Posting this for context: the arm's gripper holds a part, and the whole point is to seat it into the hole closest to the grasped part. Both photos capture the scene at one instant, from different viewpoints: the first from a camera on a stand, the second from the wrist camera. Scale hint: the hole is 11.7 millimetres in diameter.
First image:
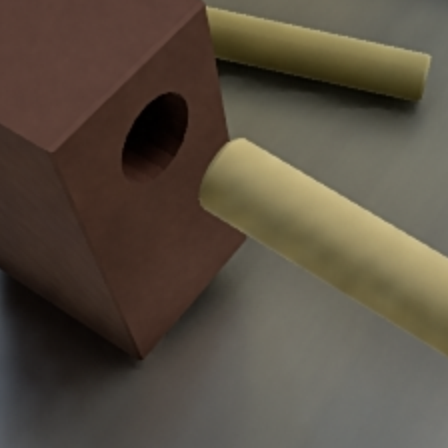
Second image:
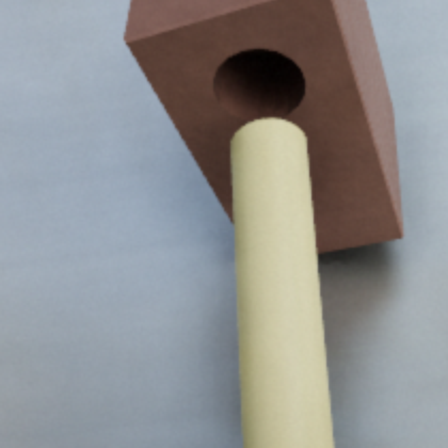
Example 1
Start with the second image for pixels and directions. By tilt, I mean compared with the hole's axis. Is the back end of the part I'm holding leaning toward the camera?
No.

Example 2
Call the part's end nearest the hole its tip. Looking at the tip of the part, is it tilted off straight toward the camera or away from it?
Toward

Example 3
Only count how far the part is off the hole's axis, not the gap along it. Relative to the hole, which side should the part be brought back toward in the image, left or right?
Left

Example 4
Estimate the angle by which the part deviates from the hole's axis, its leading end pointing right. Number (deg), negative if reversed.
-5

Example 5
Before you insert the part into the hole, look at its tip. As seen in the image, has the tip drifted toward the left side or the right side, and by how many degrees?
The left side, 5 degrees

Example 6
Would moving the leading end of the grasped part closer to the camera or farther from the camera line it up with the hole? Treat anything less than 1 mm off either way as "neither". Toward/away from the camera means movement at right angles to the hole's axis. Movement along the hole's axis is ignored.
neither
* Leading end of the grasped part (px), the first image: (219, 171)
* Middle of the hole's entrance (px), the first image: (156, 139)
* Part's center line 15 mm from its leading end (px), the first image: (330, 237)
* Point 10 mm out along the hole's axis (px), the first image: (224, 177)
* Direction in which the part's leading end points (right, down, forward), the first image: [-0.84, -0.51, 0.18]
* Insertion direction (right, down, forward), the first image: [-0.82, -0.47, 0.31]
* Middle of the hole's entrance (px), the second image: (259, 87)
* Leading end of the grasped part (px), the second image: (267, 140)
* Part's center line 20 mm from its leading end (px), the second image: (277, 287)
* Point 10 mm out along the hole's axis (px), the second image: (256, 145)
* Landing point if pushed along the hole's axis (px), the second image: (269, 92)
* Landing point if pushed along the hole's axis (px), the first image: (163, 139)

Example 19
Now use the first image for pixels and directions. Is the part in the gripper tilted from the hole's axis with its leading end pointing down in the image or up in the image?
Up
